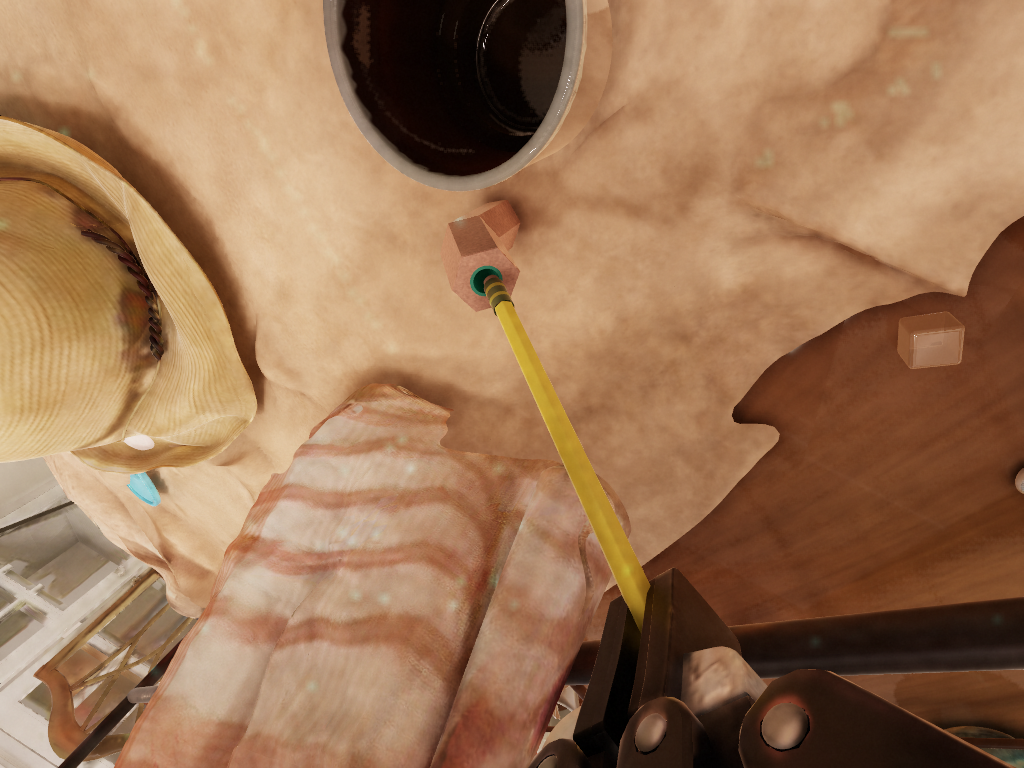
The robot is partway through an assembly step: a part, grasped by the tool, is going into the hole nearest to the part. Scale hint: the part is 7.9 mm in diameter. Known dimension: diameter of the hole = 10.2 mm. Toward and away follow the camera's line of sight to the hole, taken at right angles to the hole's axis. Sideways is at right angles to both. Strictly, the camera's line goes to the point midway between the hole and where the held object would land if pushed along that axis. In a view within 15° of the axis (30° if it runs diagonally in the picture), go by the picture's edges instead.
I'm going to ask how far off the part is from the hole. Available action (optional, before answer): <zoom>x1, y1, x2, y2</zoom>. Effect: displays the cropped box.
<zoom>430, 250, 530, 350</zoom>
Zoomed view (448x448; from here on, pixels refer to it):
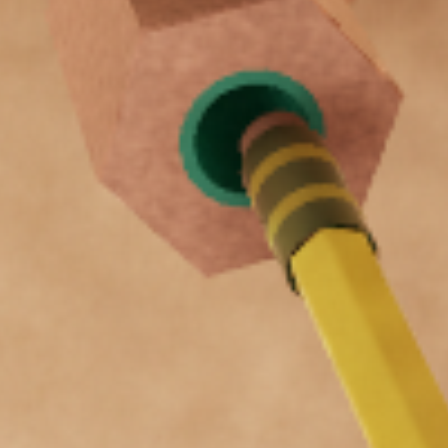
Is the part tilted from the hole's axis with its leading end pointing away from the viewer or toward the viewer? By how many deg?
11° toward
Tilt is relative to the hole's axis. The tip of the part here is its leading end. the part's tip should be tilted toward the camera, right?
no
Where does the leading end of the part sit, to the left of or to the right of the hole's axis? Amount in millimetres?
1.7 mm right
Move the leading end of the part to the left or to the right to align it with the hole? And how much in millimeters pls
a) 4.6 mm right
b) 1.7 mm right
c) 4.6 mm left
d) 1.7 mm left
d
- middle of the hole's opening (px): [252, 140]
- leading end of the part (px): [272, 136]
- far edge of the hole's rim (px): [275, 188]
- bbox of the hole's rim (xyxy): [193, 83, 310, 194]
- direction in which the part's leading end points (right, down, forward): [-0.30, -0.72, 0.63]
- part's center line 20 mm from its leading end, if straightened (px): [324, 244]
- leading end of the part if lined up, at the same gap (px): [255, 146]
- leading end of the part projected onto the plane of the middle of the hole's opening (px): [269, 130]
